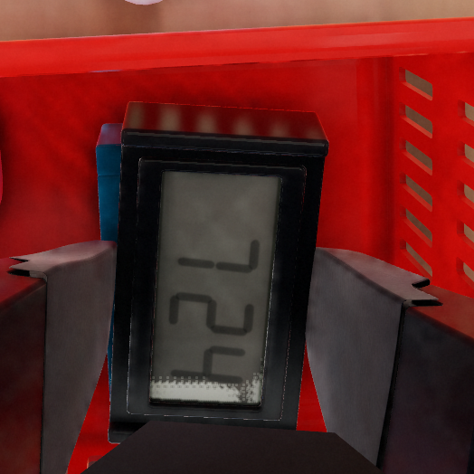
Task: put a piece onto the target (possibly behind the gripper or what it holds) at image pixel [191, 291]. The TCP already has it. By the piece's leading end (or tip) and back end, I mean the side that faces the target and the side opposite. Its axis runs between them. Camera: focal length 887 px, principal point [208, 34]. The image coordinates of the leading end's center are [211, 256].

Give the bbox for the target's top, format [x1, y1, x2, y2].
[93, 138, 282, 435]
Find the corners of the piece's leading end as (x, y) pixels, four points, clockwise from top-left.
[127, 99], [317, 110], [288, 398], [114, 390]
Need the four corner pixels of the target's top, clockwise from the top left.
[93, 145], [279, 138], [282, 427], [109, 435]
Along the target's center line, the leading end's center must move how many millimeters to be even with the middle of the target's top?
3.3 mm
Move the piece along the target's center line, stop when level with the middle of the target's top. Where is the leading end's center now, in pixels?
[211, 248]
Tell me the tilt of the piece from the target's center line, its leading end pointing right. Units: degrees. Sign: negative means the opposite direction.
1
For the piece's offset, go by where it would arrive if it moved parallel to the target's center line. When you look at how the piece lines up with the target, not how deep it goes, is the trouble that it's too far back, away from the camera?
No
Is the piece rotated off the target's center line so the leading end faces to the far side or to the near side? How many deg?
Near side, 3 degrees
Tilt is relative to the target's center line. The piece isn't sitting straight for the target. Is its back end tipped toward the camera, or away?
Away
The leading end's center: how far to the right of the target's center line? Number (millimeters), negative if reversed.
4.0
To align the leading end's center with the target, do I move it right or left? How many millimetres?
Left, 4.0 mm
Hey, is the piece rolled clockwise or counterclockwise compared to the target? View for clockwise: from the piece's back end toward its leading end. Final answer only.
Clockwise
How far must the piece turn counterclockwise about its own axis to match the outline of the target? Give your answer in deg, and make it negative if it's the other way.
5
